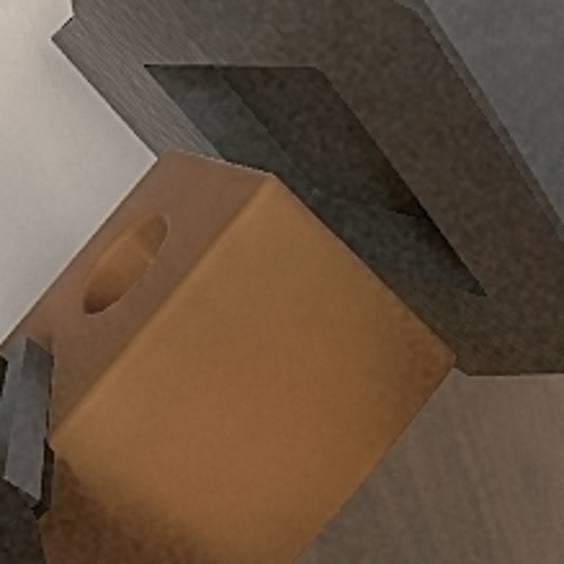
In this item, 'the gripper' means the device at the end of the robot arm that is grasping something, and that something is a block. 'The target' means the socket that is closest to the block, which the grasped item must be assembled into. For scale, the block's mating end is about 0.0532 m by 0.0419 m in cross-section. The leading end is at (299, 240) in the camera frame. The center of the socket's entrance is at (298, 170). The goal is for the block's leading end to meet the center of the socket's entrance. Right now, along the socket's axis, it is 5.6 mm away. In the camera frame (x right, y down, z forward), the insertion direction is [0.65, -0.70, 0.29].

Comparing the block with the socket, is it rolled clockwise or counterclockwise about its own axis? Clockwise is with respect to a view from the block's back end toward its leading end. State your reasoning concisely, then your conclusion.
Across its leading end, its midline runs from (211, 155) to (377, 315)
Matched to the socket, that would run from (217, 157) to (369, 311)
So it's rolled about 7° counterclockwise
Answer: Counterclockwise
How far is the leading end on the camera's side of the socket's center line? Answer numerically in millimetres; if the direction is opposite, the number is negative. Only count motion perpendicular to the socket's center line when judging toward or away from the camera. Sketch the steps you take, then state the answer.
Leading end at (299, 240), socket at (298, 170)
Gap along the axis ≈ 5.6 mm
Pushed straight in, it lands at (320, 215)
Its miss has a component of 19.7 px away from the camera
Scale that way ≈ 1.8 px/mm
Offset = 19.7 / 1.8 = 10.9 mm
Answer: -10.9
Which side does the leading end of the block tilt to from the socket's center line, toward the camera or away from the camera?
Toward
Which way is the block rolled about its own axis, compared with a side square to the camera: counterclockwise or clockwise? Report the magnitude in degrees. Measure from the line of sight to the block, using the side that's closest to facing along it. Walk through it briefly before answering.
Across its leading end, its midline runs from (211, 155) to (377, 315)
Square to the camera, that would run from (203, 159) to (395, 321)
So it's rolled about 25° clockwise
Answer: Clockwise, 25°
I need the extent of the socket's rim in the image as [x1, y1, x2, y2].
[141, 64, 490, 299]
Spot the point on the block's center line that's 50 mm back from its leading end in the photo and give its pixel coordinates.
(97, 468)
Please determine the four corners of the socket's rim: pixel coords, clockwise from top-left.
(141, 64), (318, 67), (490, 299), (286, 230)
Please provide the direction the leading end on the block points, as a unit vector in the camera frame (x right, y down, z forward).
[0.65, -0.73, 0.20]
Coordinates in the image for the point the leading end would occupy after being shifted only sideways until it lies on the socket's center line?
(275, 197)
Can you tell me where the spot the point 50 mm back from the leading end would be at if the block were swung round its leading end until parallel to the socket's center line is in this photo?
(93, 472)
